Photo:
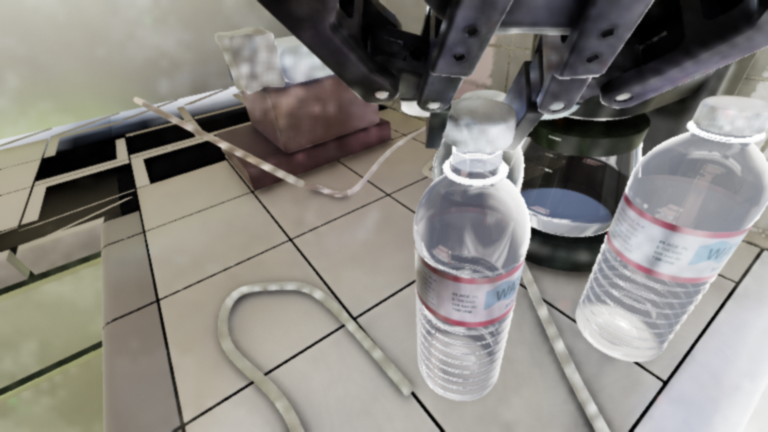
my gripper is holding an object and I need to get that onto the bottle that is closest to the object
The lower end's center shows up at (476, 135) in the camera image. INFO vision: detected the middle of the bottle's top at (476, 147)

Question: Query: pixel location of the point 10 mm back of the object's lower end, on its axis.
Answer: (480, 113)

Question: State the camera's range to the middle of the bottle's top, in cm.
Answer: 17.1 cm

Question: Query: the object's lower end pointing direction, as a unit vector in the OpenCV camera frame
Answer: [0.01, 0.75, 0.67]

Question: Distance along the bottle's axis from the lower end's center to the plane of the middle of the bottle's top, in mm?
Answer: 11.8 mm

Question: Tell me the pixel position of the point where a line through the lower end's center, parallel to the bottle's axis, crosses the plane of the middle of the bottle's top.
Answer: (474, 159)

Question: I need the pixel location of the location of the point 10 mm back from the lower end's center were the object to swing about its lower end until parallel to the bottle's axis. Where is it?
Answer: (478, 112)

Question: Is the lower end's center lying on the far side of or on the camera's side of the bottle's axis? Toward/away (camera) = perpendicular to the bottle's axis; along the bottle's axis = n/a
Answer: camera's side

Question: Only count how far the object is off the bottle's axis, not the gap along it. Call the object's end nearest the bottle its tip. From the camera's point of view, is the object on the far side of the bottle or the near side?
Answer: The near side

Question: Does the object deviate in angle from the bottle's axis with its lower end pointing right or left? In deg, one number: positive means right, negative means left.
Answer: -5

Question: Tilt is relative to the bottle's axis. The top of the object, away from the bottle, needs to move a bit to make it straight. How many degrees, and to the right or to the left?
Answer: 5° to the left

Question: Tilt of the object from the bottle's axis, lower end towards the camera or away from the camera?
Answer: away

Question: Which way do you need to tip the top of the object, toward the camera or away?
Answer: away
